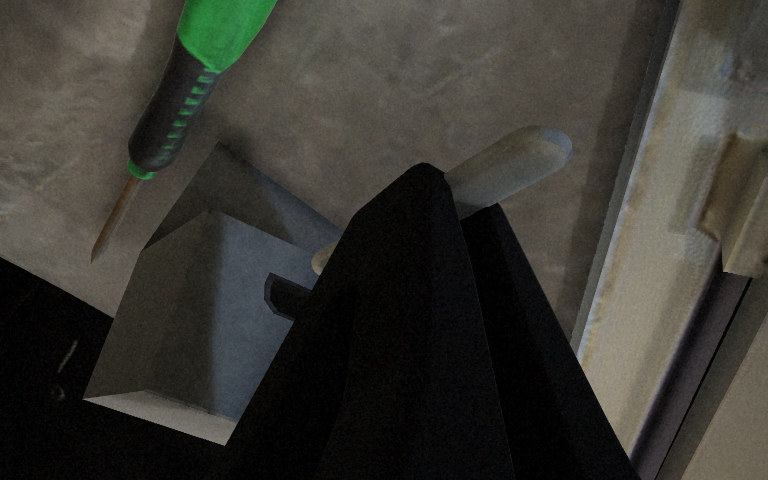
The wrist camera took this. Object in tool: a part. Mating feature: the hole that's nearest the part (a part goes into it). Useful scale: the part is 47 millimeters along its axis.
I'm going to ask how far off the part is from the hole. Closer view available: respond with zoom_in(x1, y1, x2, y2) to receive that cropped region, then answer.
zoom_in(230, 210, 360, 340)
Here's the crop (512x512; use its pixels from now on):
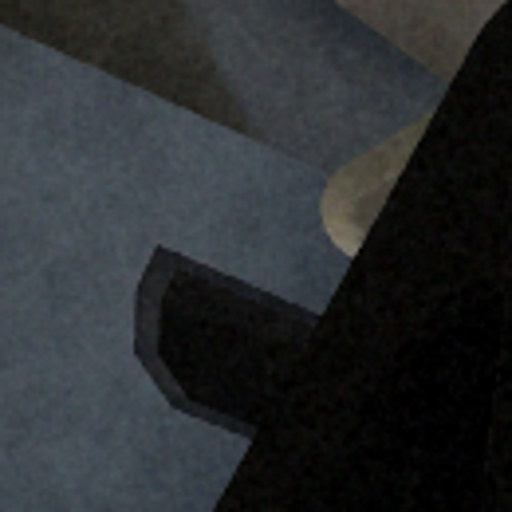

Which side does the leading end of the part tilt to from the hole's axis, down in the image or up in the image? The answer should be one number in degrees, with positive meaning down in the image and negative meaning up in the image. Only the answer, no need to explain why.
6.0

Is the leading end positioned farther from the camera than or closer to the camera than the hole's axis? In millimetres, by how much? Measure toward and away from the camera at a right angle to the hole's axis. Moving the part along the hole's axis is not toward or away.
0.0 mm

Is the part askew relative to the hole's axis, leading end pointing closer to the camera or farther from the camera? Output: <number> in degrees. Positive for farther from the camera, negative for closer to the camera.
-3.7

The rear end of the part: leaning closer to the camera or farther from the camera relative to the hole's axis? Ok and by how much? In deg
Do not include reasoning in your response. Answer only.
3.7 degrees farther
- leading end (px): (364, 254)
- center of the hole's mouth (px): (258, 365)
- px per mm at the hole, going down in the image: 26.6
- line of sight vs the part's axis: 32.9 degrees
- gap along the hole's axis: 10.6 mm
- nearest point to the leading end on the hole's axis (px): (387, 327)
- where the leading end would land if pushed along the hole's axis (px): (237, 298)
